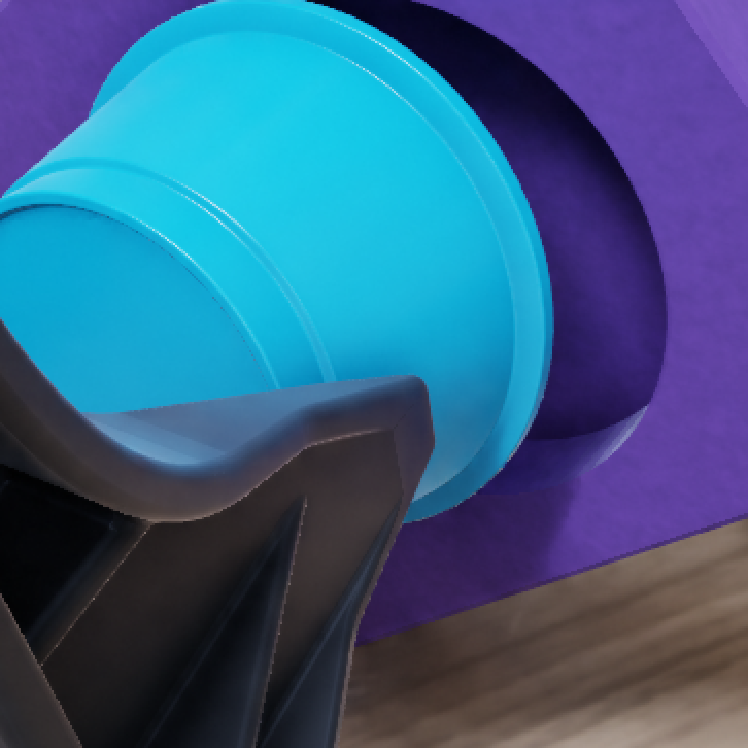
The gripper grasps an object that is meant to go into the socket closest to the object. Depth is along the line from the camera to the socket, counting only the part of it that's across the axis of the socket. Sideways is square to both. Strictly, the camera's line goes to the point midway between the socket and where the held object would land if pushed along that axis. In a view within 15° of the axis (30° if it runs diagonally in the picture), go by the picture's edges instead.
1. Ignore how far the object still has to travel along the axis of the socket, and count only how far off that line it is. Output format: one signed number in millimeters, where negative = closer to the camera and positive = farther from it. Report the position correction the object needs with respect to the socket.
-7.4
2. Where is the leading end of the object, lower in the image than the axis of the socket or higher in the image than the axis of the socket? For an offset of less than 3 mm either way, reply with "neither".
higher
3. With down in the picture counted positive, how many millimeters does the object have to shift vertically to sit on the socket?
8.4 mm
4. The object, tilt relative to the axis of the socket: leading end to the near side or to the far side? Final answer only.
far side
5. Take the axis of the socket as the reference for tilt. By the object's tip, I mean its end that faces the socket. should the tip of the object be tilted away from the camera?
no
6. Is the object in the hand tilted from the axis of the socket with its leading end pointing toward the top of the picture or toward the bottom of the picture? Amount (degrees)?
4 deg down
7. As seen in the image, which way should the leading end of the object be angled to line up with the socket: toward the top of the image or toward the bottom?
top
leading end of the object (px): (302,276)
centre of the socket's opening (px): (406,265)
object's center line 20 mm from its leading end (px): (217,335)
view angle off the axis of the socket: 44 deg
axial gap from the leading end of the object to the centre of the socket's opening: 8.8 mm
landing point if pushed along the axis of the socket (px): (337,245)
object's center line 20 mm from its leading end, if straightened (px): (216,351)
